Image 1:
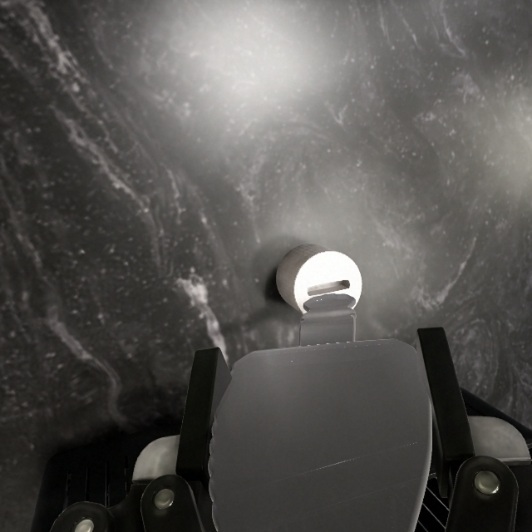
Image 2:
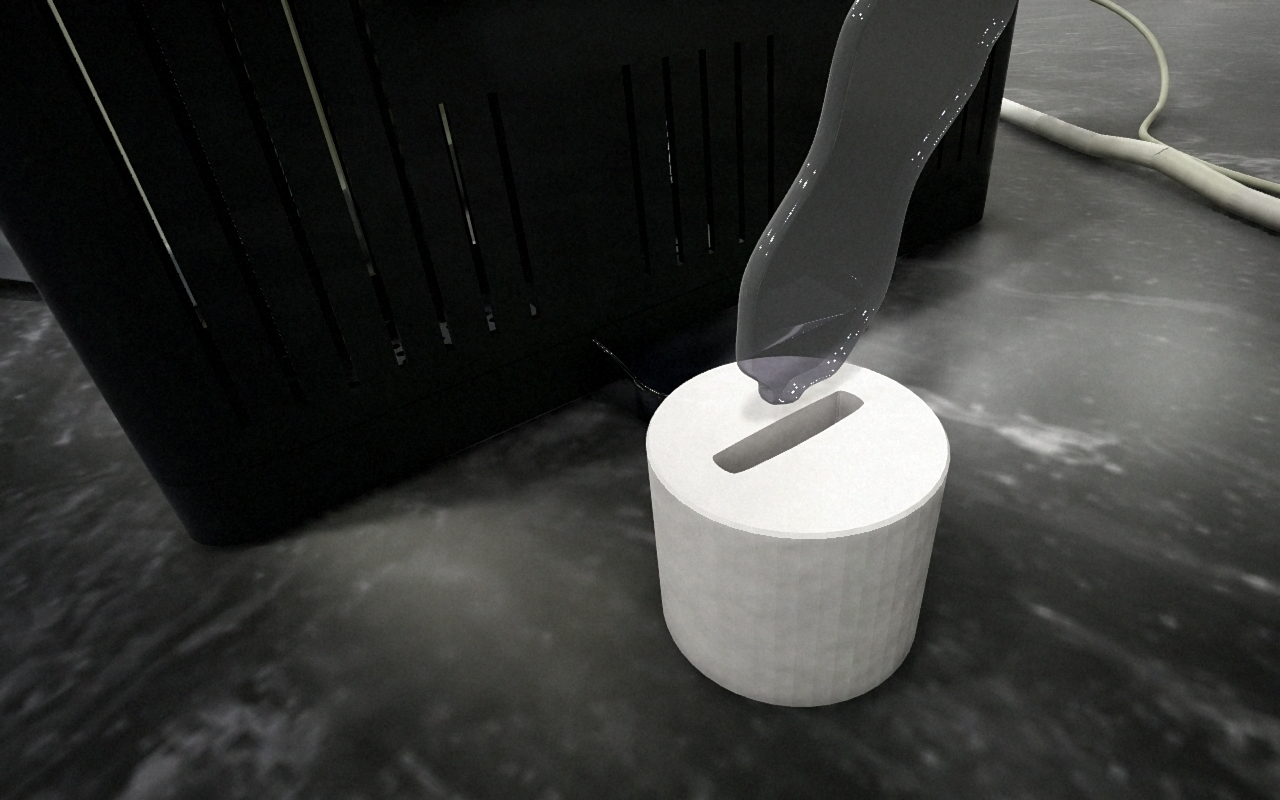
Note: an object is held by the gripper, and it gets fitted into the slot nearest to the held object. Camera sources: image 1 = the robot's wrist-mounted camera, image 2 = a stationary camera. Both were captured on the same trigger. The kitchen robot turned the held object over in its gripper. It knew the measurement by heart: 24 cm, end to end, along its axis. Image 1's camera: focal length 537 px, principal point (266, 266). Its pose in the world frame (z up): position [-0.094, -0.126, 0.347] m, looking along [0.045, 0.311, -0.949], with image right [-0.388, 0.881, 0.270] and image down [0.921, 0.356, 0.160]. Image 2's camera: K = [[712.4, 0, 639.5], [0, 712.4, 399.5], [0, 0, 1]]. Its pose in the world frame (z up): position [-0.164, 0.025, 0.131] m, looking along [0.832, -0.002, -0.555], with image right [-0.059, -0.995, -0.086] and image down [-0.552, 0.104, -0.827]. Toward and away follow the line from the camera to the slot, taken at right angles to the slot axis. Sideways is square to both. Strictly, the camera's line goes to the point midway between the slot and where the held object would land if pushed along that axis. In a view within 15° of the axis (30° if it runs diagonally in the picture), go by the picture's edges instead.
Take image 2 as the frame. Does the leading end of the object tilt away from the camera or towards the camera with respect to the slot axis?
towards

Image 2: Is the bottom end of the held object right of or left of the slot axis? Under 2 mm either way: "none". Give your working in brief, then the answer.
Leading end at (775, 402), slot at (792, 429)
Gap along the axis ≈ 2.1 mm
Pushed straight in, it lands at (775, 414)
Its miss has a component of 17.6 px left
Scale that way ≈ 7.1 px/mm
Offset = 17.6 / 7.1 = 2.5 mm
So: left

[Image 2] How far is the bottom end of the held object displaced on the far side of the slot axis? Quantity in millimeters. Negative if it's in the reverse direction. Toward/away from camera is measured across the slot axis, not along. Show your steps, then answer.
Image 2: leading end at (775, 402), slot at (792, 429)
Image 1: leading end at (329, 295), slot at (328, 287)
Let g be the gap along the axis, d the offset away from image 2's camera, and s the offset to the right in image 2
s ≈ -2.5 mm
In image 2 it looks 3.8 mm out along the axis: 0.8 g + 0.59 d + 0.01 s = 3.8
In image 1 it looks 4.0 mm across the axis (down is positive): 0.99 d - 0.16 s = 4.0
Solving: g = 2.1 mm, d = 3.6 mm
So: +3.6

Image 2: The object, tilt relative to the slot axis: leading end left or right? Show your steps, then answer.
Leading end at (775, 402)
30 mm back along its center line: (862, 199)
If it were straight, that would be at (780, 198)
The difference has a component of 84.3 px right
At about 8.3 px/mm, that's 84.3 / 8.3 = 10.2 mm
Its tail end leans asin(10.2 / 30) = 20° that way, so its leading end points left
So: left

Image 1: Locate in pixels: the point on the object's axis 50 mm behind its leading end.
(328, 314)

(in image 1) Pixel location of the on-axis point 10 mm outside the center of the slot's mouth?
(335, 291)

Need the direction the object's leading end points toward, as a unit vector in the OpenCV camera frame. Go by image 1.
[0.13, -0.12, 0.98]

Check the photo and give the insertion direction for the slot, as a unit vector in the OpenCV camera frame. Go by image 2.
[0.09, 0.83, 0.56]

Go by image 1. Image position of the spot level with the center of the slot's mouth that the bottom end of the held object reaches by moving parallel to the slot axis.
(328, 295)
